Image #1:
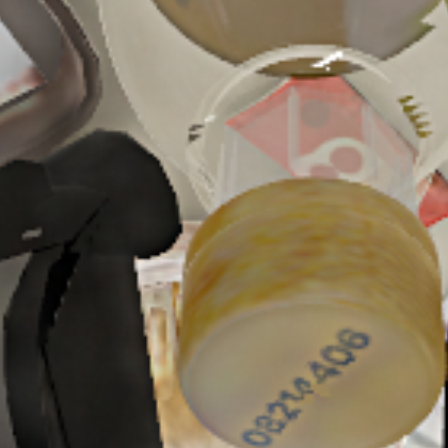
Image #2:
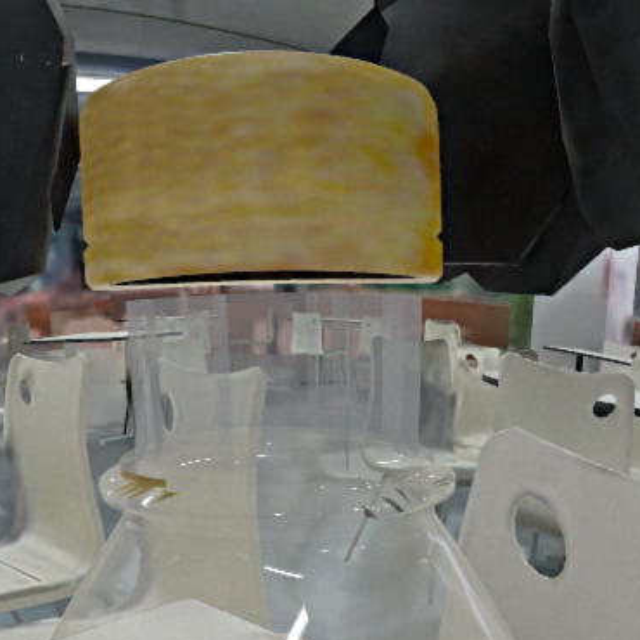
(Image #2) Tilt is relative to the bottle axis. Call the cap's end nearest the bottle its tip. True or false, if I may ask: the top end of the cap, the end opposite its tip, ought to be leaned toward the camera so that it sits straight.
True
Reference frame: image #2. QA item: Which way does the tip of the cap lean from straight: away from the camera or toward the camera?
The tip leans 1.6° toward the camera.
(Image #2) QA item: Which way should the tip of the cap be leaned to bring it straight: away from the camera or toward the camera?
The tip should be leaned 1.6° away from the camera.
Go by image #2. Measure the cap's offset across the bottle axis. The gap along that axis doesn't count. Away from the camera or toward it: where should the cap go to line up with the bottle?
Toward it
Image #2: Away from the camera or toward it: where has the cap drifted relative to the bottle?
Away from it
